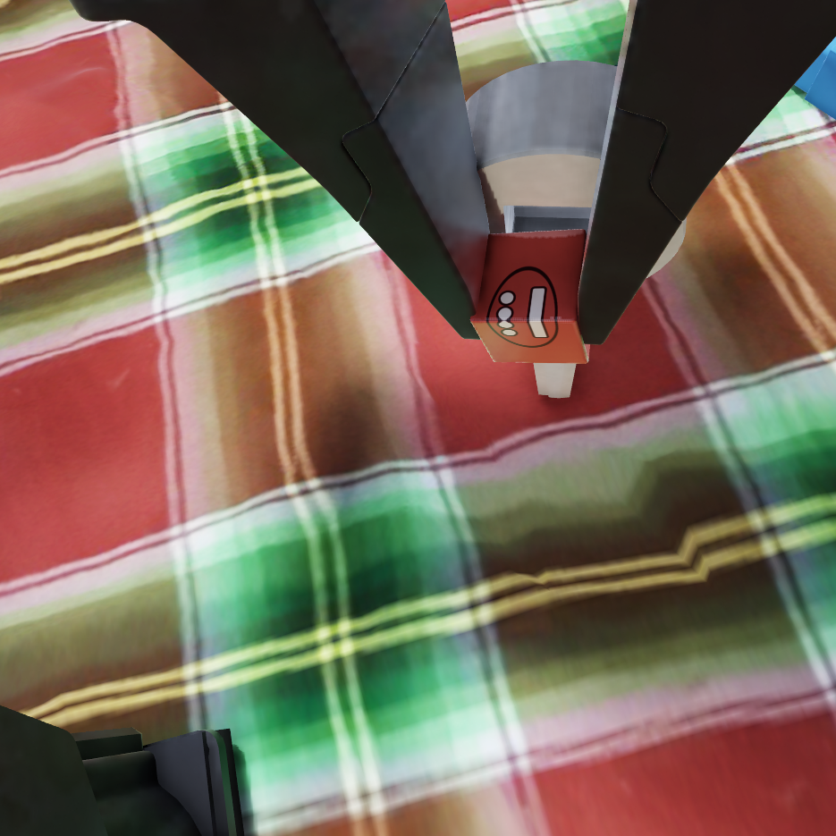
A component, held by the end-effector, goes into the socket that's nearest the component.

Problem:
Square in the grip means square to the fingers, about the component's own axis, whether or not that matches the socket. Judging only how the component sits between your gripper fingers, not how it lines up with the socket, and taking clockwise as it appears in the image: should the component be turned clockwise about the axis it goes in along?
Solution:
Yes
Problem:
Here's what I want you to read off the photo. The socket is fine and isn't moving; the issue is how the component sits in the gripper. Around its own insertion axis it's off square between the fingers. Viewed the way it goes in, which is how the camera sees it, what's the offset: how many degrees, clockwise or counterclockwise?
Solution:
6 degrees counterclockwise
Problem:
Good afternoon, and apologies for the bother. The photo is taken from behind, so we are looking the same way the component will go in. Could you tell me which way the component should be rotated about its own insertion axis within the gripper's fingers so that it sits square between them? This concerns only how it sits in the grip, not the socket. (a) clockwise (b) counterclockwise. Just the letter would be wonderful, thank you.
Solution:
a
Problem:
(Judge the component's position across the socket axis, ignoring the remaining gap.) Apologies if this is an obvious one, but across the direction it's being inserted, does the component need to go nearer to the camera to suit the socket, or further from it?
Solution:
further
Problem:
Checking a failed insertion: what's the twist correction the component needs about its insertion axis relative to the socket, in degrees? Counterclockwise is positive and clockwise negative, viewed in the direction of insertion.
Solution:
-9°
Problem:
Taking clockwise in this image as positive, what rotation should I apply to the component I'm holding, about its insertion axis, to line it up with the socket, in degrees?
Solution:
+9°
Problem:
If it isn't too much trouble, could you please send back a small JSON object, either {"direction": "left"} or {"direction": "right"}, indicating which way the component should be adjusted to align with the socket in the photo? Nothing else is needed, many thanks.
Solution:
{"direction": "right"}
